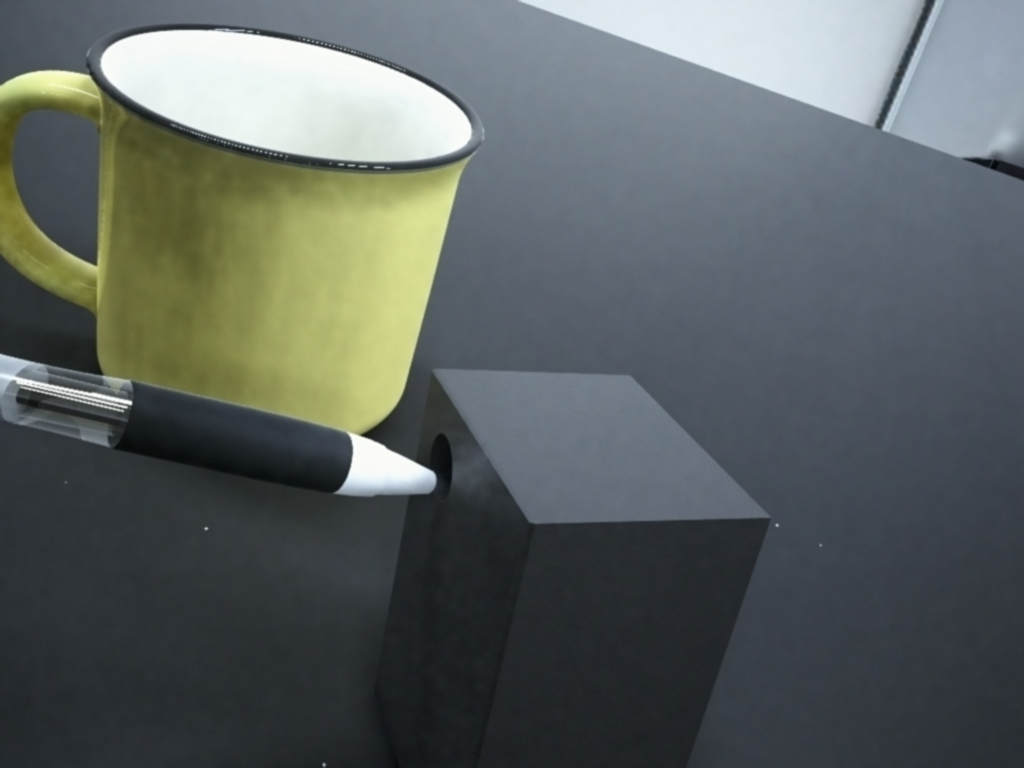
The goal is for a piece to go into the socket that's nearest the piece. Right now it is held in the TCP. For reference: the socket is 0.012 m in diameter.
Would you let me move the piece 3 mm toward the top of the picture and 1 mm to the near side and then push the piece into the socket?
Not yet. Swing the piece's rear end 11° toward the bottom of the picture and 13° to the far side, pivoting on its leading end. Then make that move, and guide it straight in.
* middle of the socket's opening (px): (440, 467)
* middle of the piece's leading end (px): (431, 482)
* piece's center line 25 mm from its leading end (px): (300, 453)
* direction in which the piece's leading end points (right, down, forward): [0.80, 0.24, 0.56]
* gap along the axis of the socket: 2 mm
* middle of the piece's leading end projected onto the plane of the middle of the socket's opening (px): (439, 482)
